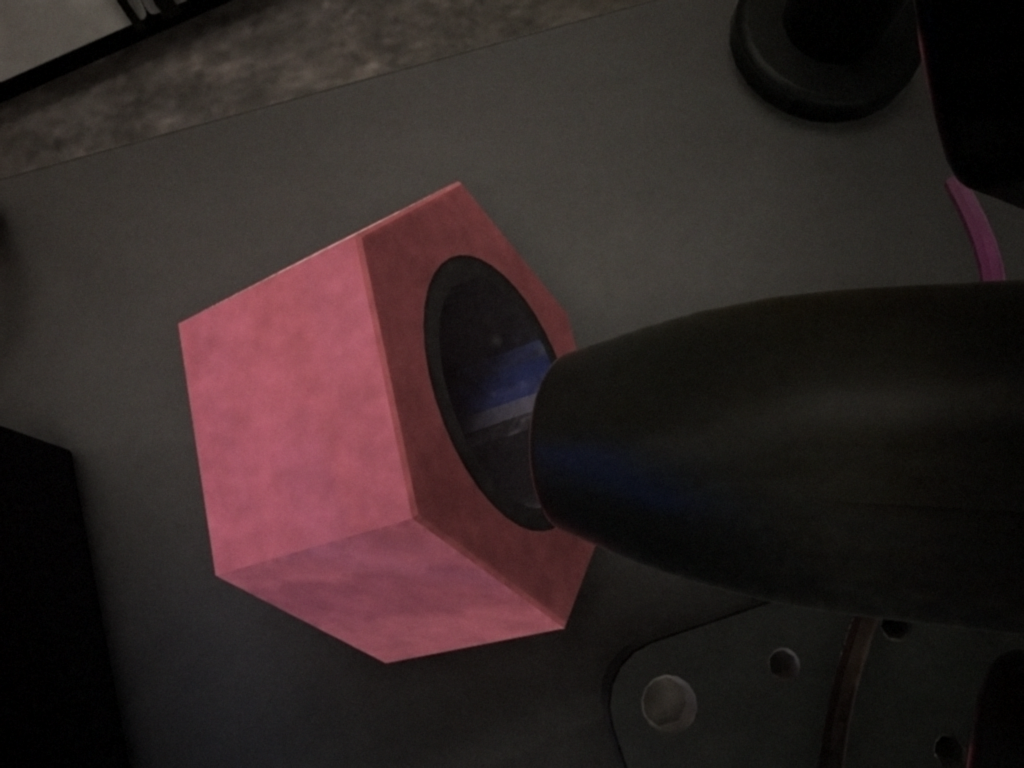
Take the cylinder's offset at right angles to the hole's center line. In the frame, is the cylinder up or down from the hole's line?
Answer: It's down from the line in the frame.
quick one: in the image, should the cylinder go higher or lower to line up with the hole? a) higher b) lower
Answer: a
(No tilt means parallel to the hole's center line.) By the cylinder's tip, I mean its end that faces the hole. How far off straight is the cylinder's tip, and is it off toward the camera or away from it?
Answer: 2°, away from the camera
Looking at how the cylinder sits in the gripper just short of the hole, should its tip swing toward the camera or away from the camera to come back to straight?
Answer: Its tip should swing 2° toward the camera.
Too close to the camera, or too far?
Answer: Too close.
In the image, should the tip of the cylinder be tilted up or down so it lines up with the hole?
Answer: down
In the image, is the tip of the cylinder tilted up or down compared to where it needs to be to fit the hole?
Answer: up
